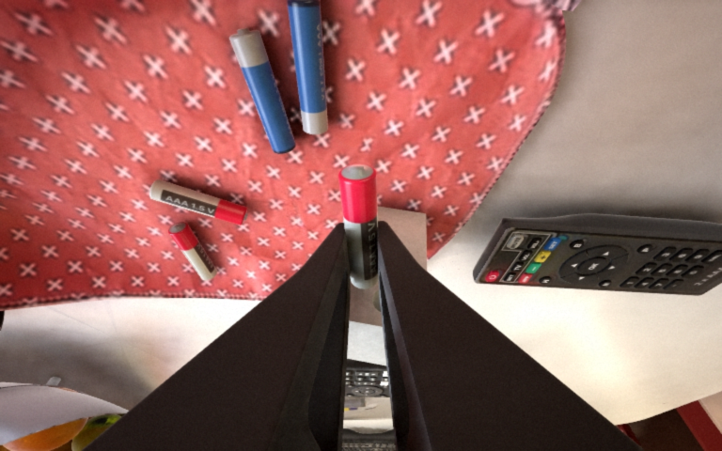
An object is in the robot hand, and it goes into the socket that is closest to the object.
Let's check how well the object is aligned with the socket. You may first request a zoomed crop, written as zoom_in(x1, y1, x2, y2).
zoom_in(280, 160, 440, 320)
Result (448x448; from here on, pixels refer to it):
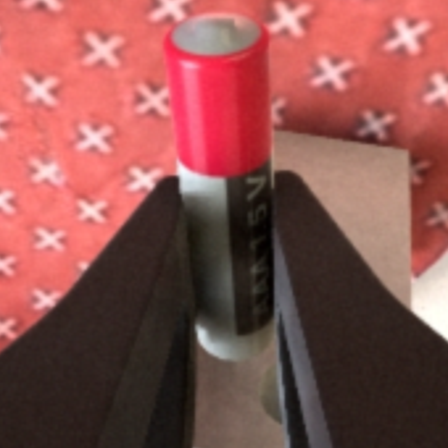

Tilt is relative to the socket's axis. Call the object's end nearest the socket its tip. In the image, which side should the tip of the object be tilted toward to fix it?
Left

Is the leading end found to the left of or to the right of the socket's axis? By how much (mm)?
left, 9.6 mm

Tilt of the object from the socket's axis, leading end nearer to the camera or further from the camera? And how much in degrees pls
nearer, 3 deg

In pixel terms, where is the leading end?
[237, 331]

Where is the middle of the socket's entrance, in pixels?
[298, 393]

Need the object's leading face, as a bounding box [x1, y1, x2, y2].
[197, 302, 277, 363]

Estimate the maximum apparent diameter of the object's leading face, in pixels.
80 px

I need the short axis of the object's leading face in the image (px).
61 px

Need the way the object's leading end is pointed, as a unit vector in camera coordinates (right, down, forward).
[0.05, 0.78, 0.63]

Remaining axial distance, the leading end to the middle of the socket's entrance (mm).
12.1 mm

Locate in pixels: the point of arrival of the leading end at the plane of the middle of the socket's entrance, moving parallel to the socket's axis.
[229, 382]

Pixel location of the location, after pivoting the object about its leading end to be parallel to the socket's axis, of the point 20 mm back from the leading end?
[252, 226]
